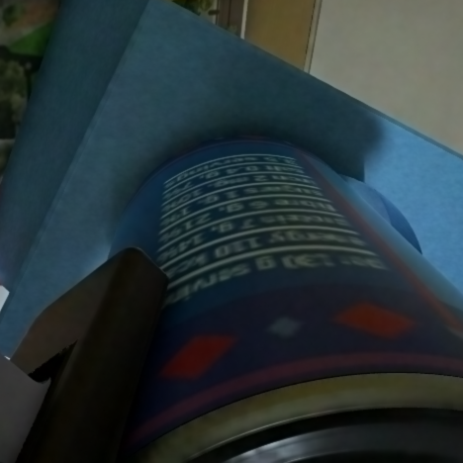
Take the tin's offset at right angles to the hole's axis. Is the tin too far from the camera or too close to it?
Too close to the camera, by 17.8 mm.

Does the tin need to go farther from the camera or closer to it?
Farther from the camera, by 17.8 mm.

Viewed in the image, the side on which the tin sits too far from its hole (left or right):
Left

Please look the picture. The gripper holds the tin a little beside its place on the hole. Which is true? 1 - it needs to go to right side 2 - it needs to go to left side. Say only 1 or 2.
1

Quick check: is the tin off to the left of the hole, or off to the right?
It's off to the left.
